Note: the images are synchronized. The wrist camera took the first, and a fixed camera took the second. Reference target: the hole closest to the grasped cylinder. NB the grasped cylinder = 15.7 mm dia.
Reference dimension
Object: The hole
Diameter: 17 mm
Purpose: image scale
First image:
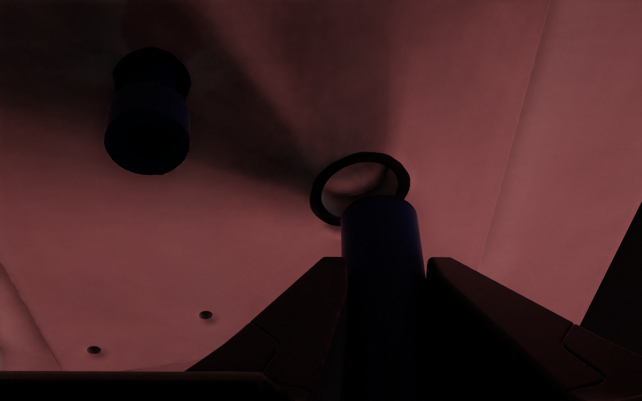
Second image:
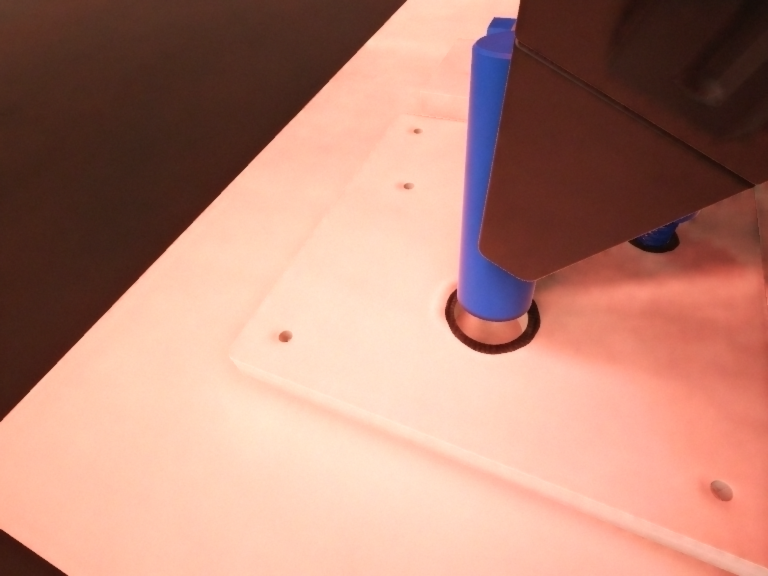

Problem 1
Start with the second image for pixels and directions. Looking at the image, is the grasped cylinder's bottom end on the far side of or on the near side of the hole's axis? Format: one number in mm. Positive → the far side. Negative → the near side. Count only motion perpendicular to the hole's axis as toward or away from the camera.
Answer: -2.0
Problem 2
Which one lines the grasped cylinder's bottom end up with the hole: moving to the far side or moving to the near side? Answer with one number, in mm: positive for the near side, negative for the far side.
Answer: -2.0
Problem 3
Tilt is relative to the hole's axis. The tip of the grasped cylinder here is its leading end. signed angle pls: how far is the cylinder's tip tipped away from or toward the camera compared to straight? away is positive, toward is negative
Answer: -10°
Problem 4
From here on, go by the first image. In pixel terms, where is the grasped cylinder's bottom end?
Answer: (378, 219)
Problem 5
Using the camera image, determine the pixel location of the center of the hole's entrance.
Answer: (360, 192)
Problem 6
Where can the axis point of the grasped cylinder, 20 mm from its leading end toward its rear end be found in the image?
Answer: (385, 300)
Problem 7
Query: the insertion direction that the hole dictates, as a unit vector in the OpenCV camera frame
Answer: [-0.17, -0.68, 0.72]
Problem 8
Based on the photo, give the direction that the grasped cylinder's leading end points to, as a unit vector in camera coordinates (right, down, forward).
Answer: [0.01, -0.73, 0.69]
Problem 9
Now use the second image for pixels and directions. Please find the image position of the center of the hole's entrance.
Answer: (490, 313)
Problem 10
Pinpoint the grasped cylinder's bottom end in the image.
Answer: (493, 297)
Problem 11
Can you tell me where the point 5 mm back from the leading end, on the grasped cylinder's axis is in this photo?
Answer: (495, 280)
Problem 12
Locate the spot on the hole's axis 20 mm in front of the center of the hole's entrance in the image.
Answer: (501, 256)
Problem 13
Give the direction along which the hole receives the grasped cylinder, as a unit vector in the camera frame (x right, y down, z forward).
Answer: [0.09, 0.61, 0.78]
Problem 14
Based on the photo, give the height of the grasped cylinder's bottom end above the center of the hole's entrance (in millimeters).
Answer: 8.7
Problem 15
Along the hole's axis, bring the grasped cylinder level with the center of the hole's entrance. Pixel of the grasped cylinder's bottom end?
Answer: (489, 319)
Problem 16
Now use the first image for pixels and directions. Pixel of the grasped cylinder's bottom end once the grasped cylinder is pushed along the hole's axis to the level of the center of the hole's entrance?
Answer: (369, 190)
